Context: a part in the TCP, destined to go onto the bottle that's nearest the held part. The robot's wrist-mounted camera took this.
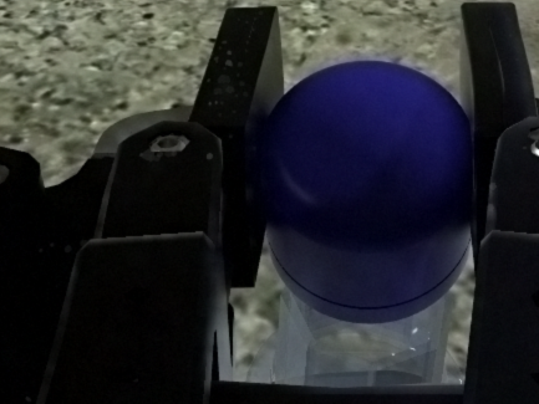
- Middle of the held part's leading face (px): x=369, y=225
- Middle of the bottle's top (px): x=367, y=295
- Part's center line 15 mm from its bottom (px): x=367, y=160
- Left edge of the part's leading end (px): x=268, y=216
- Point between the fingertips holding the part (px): x=370, y=70
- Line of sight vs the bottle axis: 43 deg
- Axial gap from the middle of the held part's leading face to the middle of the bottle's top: 5.6 mm
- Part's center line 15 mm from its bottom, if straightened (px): x=378, y=140
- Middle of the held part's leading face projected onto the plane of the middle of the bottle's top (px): x=366, y=255

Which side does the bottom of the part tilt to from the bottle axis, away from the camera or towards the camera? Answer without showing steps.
Away

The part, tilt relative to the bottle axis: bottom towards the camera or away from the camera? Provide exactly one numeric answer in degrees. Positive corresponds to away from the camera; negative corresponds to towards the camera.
14

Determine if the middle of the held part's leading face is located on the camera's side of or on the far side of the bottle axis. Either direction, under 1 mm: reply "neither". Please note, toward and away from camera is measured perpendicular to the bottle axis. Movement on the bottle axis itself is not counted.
Far side
